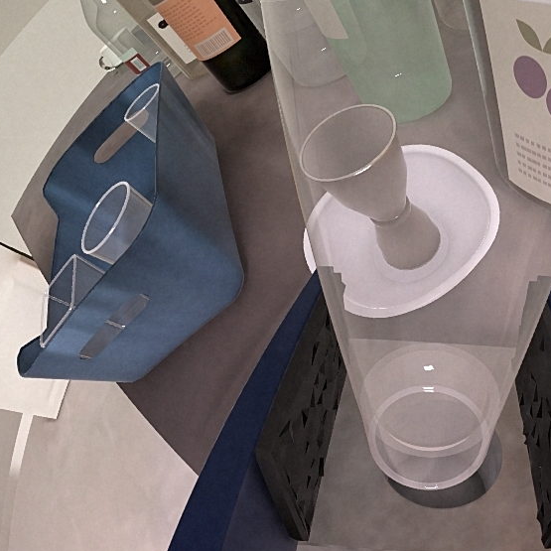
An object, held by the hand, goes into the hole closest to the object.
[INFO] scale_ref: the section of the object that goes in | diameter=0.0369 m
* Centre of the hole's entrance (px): [440, 450]
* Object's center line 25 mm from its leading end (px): [431, 381]
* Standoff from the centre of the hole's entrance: 13.1 mm
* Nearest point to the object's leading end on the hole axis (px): [443, 428]
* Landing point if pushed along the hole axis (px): [427, 457]
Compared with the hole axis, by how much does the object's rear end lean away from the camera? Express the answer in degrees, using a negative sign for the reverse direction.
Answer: -0.9
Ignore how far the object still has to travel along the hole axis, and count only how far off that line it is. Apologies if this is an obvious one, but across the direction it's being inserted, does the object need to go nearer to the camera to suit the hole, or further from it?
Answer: further
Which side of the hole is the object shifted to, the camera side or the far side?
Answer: The camera side, 3.1 mm.
